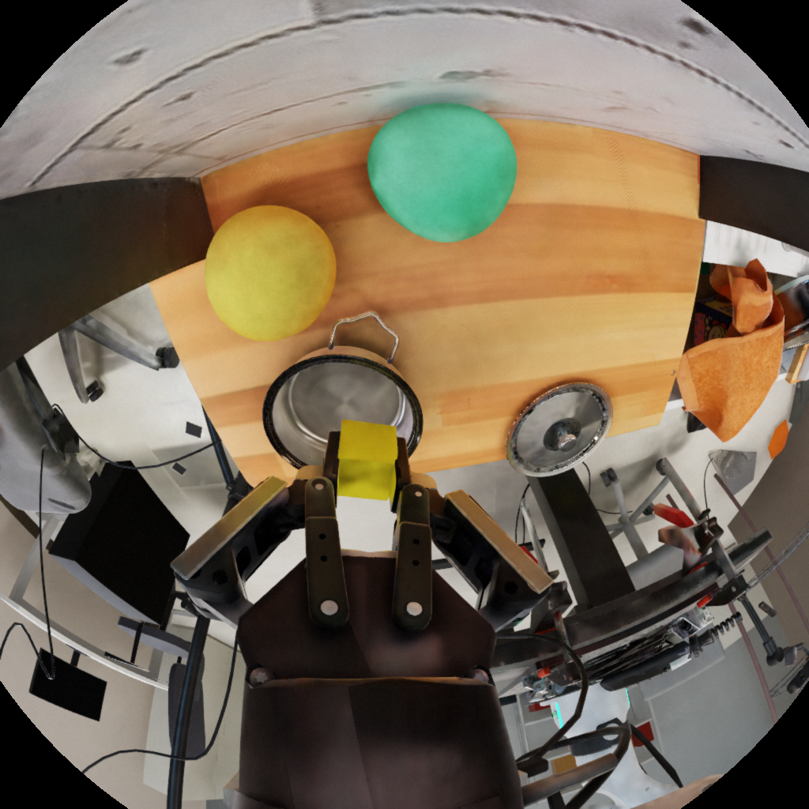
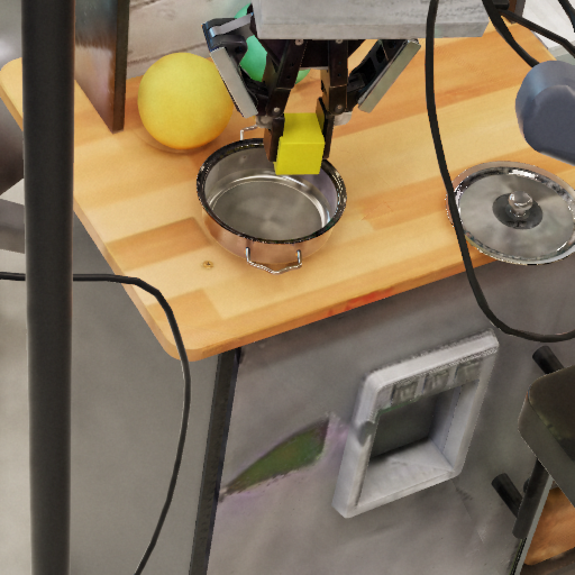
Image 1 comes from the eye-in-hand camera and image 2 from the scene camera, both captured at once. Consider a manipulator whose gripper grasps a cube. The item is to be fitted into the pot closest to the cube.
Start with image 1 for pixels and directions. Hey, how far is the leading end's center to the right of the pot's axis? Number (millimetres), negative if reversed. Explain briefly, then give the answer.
Leading end at (365, 441), pot at (341, 428)
Gap along the axis ≈ 18.8 mm
Pushed straight in, it lands at (366, 421)
Its miss has a component of 23.9 px to the right
Scale that way ≈ 1.64 px/mm
Offset = 23.9 / 1.64 = 14.6 mm
Answer: +14.6
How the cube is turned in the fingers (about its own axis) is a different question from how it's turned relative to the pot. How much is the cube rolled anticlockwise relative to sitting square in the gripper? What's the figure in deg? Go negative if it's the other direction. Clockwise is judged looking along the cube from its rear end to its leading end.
-3
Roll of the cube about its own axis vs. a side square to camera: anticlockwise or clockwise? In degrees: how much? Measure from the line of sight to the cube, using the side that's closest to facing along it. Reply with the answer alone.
clockwise, 7°
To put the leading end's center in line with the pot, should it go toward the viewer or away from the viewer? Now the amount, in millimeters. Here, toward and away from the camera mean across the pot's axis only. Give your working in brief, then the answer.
Image 1: leading end at (365, 441), pot at (341, 428)
Image 2: leading end at (294, 159), pot at (272, 189)
Let g be the gap along the axis, d the offset away from image 1's camera, and s the offset to the right in image 1
s ≈ 14.6 mm
In image 1 it looks 5.7 mm out along the axis: 0.64 g + 0.77 d - 0.04 s = 5.7
In image 2 it looks 21.6 mm out along the axis: 0.72 g - 0.66 d + 0.21 s = 21.6
Solving: g = 18.9 mm, d = -7.5 mm
Answer: away, 7.5 mm
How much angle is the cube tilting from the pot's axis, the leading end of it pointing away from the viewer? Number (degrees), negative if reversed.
-1
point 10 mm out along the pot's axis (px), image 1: (340, 439)
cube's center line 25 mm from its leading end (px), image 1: (364, 475)
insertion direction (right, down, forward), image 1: [-0.07, -0.58, 0.81]
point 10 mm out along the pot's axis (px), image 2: (273, 178)
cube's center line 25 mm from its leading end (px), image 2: (299, 132)
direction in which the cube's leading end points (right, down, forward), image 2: [-0.12, 0.67, 0.73]
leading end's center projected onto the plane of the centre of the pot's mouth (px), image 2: (290, 180)
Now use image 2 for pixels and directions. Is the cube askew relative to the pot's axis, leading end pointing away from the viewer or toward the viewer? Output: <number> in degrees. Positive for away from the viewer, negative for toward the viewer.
+1
